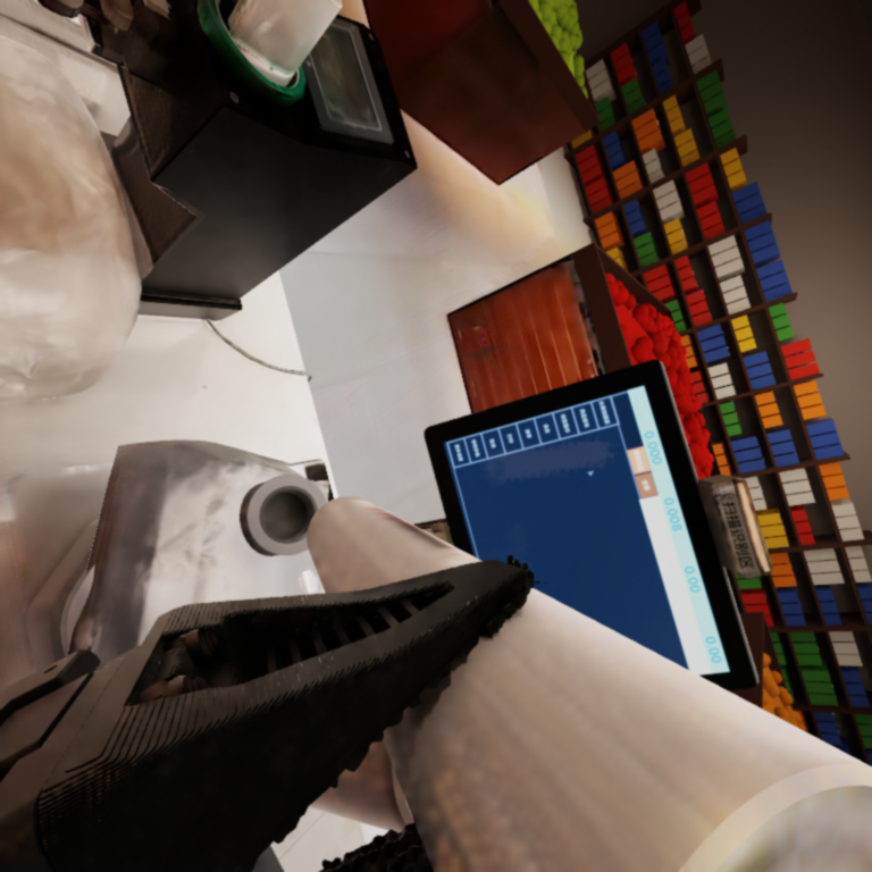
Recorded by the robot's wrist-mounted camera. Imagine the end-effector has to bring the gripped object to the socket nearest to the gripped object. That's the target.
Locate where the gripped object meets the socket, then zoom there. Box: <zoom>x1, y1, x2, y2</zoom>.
<zoom>200, 410, 600, 810</zoom>
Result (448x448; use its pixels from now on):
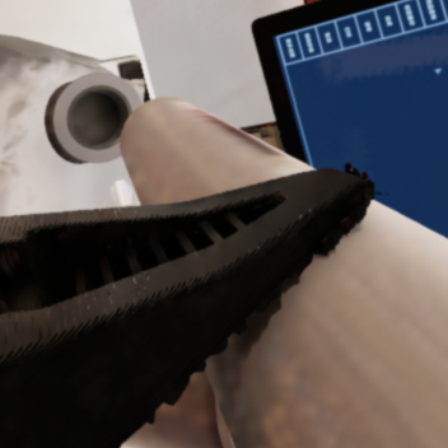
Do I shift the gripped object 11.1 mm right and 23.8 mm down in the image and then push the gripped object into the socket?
No. That move goes the wrong way. Swing the gripped object's tail end 10 deg right and 10 deg up in the image, pivoting on its leading end. Move the gripped object 11.1 mm right and 23.8 mm up in the image. Then slide it straight in.
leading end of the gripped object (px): [164, 139]
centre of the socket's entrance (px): [100, 117]
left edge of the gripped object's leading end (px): [119, 138]
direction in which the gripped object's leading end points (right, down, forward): [-0.33, 0.02, 0.94]
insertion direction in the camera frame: [-0.49, 0.18, 0.85]
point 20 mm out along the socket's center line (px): [105, 116]
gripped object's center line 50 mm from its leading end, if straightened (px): [196, 138]
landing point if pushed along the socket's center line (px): [87, 141]
